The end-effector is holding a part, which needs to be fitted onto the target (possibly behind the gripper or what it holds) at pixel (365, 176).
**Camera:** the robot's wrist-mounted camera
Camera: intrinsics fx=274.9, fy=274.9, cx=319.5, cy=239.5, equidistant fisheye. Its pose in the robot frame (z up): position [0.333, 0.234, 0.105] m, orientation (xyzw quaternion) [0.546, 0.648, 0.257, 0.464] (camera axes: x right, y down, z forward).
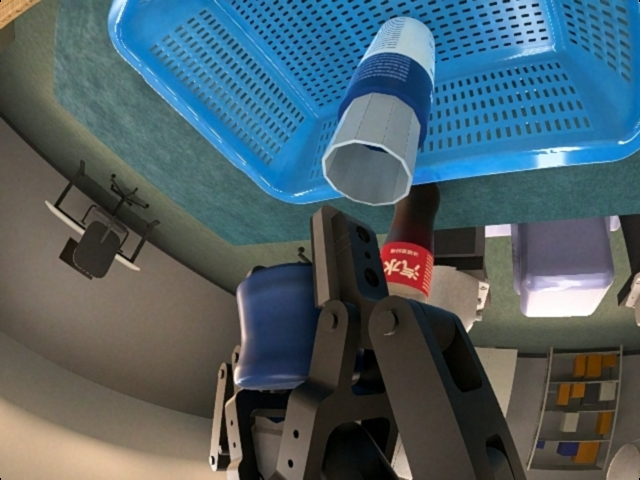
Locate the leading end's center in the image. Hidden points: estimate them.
x=293, y=287
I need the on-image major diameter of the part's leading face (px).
103 px
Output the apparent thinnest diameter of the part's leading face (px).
42 px
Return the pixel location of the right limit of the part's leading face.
x=342, y=285
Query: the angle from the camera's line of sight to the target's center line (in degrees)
48°
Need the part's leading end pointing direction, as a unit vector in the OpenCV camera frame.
[-0.13, -0.83, 0.54]
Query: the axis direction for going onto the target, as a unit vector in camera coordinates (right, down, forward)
[0.32, -0.84, 0.44]
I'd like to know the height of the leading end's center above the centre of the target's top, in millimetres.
48.1 mm
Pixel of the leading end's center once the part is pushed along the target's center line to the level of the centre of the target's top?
x=330, y=194
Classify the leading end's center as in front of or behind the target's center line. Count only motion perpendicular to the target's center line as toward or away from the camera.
behind
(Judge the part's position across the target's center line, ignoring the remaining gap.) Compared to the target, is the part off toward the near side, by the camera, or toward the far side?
Toward the far side, 21.0 mm.
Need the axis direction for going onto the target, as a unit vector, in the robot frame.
[0.00, 0.00, -1.00]
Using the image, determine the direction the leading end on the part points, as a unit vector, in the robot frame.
[0.08, -0.44, -0.89]
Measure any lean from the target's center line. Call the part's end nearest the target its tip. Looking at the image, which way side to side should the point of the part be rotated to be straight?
Right
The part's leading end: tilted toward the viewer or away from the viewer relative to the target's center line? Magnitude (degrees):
away, 10°
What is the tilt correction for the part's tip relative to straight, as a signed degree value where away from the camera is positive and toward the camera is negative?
-10°
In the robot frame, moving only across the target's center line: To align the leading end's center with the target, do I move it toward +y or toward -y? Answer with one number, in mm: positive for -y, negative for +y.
-15.3
